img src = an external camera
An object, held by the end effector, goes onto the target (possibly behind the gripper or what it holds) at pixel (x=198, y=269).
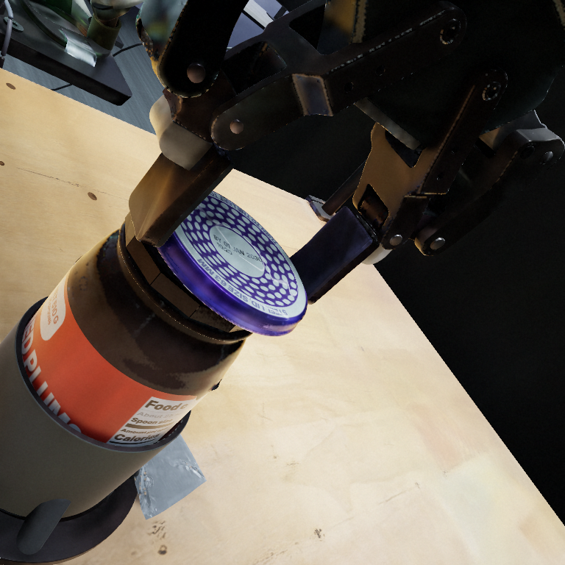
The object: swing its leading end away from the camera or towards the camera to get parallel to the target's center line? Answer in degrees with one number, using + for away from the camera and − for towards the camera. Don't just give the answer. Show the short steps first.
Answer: Leading end at [227, 261]
10 mm back along its center line: [245, 242]
If it were straight, that would be at [245, 242]
The difference has a component of 0.2 px away from the camera
At about 1.13 px/mm, that's 0.2 / 1.13 = 0.2 mm
Its top leans asin(0.2 / 10) = 1° that way, so its leading end points towards the camera
So: 1
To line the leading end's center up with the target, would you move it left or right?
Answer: Left
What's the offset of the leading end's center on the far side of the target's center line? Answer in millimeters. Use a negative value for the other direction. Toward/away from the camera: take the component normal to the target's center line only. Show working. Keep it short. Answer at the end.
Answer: Leading end at [227, 261], target at [198, 269]
Gap along the axis ≈ 10.9 mm
Pushed straight on, it lands at [209, 281]
Its miss has a component of 1.2 px towards the camera
Scale that way ≈ 1.33 px/mm
Offset = 1.2 / 1.33 = 0.9 mm
So: -0.9
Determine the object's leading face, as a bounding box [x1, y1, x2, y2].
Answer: [146, 193, 297, 337]
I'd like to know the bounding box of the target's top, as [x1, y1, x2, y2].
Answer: [122, 208, 262, 337]
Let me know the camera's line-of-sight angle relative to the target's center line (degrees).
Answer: 61°
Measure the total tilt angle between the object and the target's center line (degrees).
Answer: 1°
